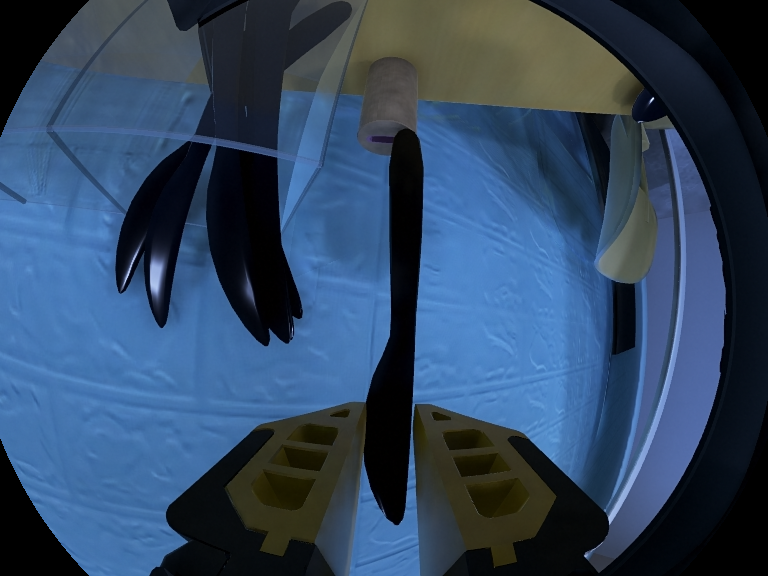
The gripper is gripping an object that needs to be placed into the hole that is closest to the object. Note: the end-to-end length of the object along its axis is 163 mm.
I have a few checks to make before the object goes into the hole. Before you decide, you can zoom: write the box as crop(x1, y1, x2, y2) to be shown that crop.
crop(330, 70, 490, 230)
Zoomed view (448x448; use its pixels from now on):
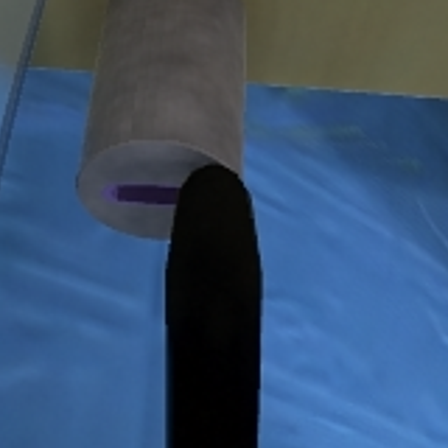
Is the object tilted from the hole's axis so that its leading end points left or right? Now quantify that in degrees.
0 degrees
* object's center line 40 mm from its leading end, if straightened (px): (203, 396)
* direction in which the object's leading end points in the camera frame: [0.06, -0.99, 0.16]
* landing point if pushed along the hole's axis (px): (215, 163)
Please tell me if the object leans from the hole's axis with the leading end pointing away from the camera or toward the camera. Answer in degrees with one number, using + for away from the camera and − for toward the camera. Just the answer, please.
1
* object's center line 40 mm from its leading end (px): (206, 393)
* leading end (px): (215, 169)
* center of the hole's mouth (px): (158, 195)
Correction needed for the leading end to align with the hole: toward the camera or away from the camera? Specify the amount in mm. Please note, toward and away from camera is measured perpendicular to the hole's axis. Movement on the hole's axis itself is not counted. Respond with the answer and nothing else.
away, 9.6 mm
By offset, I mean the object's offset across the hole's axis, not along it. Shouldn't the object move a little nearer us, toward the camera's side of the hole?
No
